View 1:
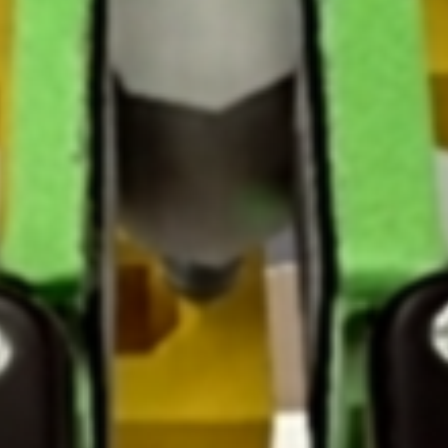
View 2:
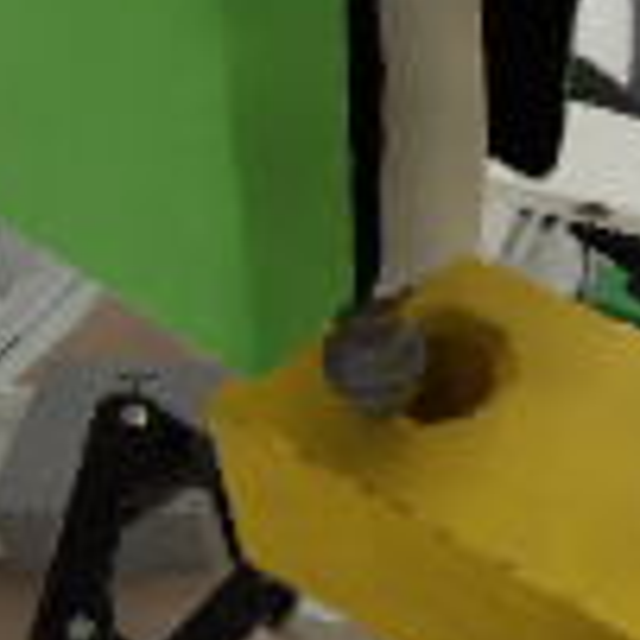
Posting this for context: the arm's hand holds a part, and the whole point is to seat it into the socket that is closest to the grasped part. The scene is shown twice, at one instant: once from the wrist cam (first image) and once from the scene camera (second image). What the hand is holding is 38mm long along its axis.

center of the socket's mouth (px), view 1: (128, 298)
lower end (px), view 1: (201, 290)
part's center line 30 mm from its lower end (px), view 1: (200, 80)
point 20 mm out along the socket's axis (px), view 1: (124, 151)
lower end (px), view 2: (380, 404)
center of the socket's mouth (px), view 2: (436, 363)
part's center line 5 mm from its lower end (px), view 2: (373, 355)
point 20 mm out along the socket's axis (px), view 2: (431, 153)
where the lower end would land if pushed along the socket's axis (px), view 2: (381, 416)
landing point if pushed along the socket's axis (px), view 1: (201, 299)
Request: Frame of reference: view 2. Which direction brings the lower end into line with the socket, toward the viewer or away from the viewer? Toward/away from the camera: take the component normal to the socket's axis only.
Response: away
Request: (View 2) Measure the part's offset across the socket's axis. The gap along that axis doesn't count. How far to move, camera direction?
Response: 5 mm away from the camera.
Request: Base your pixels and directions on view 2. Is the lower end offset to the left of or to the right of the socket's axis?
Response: left
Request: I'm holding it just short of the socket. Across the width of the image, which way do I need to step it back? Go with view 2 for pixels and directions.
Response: To the right.
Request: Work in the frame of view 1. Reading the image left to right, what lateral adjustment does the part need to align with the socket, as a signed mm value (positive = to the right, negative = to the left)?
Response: -6 mm
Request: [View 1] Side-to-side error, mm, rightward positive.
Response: 6 mm
